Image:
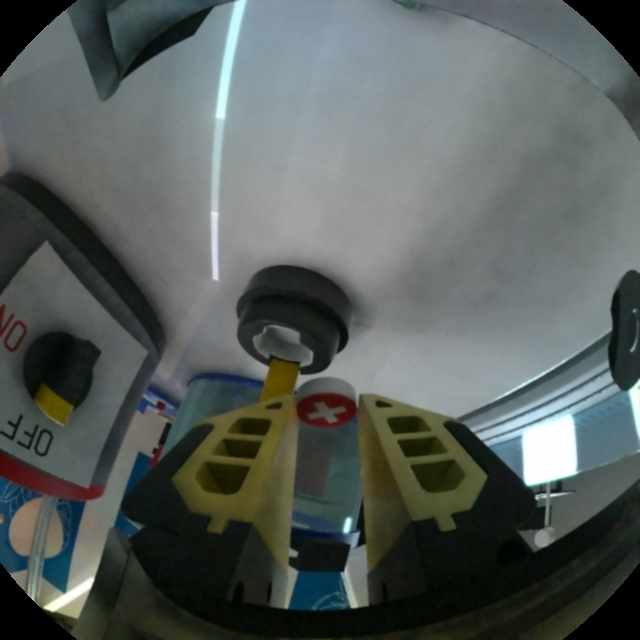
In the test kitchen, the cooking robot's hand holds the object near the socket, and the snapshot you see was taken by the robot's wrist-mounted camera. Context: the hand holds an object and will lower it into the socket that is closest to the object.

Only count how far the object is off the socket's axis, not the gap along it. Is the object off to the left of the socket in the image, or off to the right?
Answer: It's off to the right.
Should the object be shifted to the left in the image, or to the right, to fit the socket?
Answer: It should be shifted to the left.
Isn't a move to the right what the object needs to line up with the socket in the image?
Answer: No
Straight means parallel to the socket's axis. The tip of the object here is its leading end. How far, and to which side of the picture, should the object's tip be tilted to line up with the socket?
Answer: 9° to the right
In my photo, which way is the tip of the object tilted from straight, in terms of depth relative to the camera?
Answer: Away from the camera
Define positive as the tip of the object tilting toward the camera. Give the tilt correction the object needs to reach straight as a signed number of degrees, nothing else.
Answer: 17
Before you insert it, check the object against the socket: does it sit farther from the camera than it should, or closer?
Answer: Closer
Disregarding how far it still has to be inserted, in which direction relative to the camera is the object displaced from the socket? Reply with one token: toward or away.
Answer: toward
